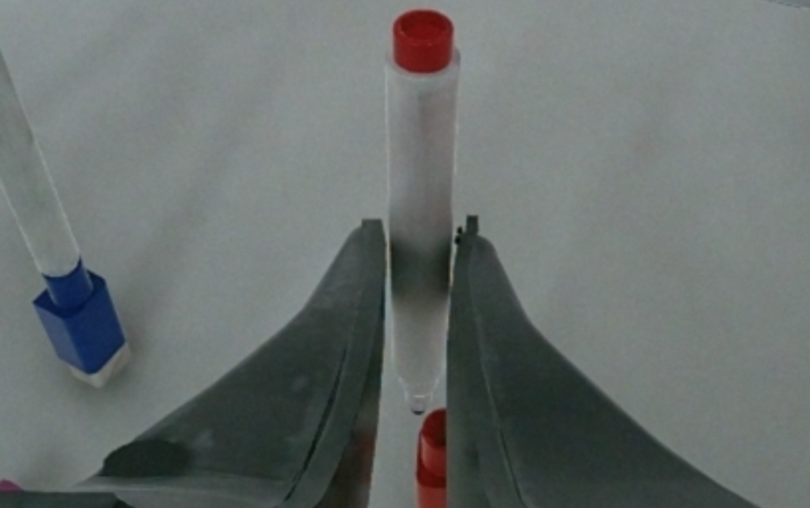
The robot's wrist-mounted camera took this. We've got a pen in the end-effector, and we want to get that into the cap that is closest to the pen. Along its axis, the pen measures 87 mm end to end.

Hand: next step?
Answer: Move the pen 5.0 mm to the right and 2.1 mm away from the viewer. Then slide it straight in.
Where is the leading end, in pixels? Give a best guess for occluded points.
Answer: (418, 410)
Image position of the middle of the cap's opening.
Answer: (445, 428)
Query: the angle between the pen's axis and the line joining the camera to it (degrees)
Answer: 30.7 deg
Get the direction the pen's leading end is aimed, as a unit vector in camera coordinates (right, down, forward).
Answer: [0.00, 0.75, 0.66]
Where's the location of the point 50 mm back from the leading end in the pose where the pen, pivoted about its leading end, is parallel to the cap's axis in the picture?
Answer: (415, 229)
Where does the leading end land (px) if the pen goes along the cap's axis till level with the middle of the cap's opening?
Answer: (419, 438)
